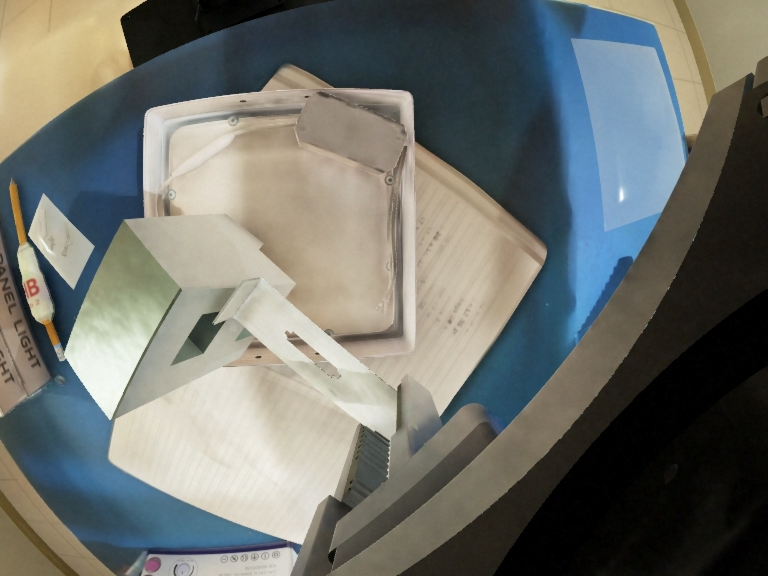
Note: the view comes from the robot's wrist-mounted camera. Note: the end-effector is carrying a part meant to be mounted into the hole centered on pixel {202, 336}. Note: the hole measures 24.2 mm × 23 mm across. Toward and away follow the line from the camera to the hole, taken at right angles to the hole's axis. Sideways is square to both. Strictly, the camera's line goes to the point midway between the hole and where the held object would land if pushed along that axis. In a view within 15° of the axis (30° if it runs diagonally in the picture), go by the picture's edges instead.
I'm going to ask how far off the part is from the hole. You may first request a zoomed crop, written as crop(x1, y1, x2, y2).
crop(130, 130, 400, 400)
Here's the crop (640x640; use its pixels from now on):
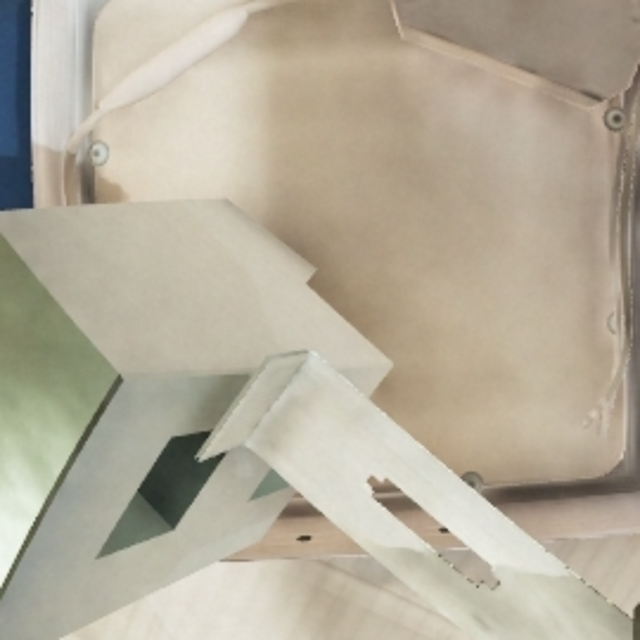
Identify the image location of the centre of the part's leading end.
[254, 401]
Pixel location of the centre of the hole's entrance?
[172, 489]
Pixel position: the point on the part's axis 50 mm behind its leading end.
[512, 622]
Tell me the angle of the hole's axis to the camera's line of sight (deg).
72 deg
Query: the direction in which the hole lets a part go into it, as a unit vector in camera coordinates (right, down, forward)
[-0.76, -0.65, 0.02]
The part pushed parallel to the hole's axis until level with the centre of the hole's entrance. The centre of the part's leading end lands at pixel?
[245, 392]
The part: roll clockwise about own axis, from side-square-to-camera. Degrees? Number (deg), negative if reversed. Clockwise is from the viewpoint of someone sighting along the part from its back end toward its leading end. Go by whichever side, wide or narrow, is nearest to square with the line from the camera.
-21
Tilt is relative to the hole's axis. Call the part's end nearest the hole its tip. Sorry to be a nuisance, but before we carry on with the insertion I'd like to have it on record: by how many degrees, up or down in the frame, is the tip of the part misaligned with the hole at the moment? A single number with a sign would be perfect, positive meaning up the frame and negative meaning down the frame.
-2°
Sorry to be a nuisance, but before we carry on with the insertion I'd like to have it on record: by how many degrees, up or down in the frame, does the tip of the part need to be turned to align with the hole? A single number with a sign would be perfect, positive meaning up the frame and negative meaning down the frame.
+2°
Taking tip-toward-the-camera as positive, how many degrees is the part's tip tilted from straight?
5 degrees
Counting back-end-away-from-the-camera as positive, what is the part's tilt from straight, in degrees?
5 degrees
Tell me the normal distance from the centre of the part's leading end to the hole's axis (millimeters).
19 mm
